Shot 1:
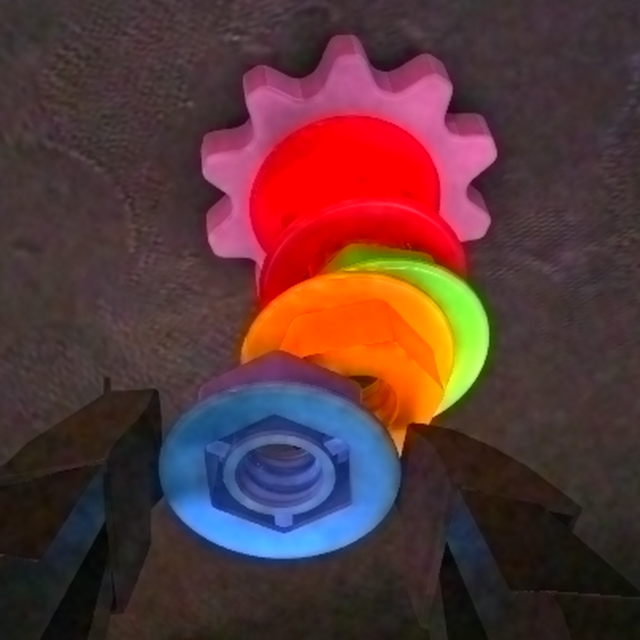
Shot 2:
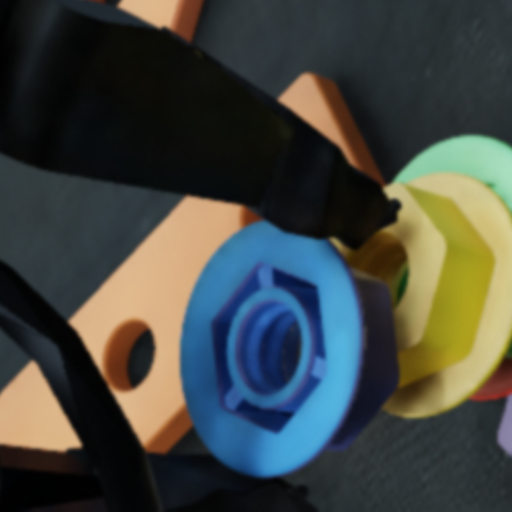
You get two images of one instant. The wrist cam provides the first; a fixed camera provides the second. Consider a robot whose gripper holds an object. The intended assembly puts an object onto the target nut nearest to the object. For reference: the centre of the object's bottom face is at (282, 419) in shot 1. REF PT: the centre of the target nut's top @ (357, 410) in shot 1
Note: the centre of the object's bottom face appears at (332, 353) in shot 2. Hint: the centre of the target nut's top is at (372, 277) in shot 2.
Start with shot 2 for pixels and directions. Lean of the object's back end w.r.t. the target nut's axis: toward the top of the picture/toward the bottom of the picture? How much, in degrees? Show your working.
Leading end at (332, 353)
10 mm back along its center line: (280, 348)
If it were straight, that would be at (281, 339)
The difference has a component of 8.8 px toward the bottom of the picture
At about 7.5 px/mm, that's 8.8 / 7.5 = 1.2 mm
Its back end leans asin(1.2 / 10) = 7° that way, so its leading end points toward the top of the picture
Answer: 7° down
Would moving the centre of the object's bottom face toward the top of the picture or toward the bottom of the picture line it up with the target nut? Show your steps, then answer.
Leading end at (332, 353), target nut at (372, 277)
Gap along the axis ≈ 1.5 mm
Pushed straight on, it lands at (340, 355)
Its miss has a component of 84.1 px toward the bottom of the picture
Scale that way ≈ 7.38 px/mm
Offset = 84.1 / 7.38 = 11.4 mm
Answer: Up
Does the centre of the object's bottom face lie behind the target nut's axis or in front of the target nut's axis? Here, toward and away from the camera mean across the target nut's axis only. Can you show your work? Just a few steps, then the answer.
Shot 2: leading end at (332, 353), target nut at (372, 277)
Shot 1: leading end at (282, 419), target nut at (357, 410)
Let g be the gap along the axis, d the offset away from shot 2's camera, and s the offset downward in shot 2
s ≈ 11.4 mm
In shot 2 it looks 2.3 mm out along the axis: 0.7 g + 0.71 d - 0.01 s = 2.3
In shot 1 it looks -0.8 mm out along the axis: 0.65 g - 0.76 d - 0.03 s = -0.8
Solving: g = 1.5 mm, d = 1.9 mm
Answer: Behind
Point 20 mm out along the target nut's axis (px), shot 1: (375, 501)
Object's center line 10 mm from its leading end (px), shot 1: (280, 466)
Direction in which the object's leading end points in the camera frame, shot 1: [0.03, -0.67, 0.74]
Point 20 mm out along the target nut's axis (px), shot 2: (270, 247)
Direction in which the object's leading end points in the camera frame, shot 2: [0.66, 0.12, 0.74]
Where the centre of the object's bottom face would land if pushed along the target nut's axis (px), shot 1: (281, 413)
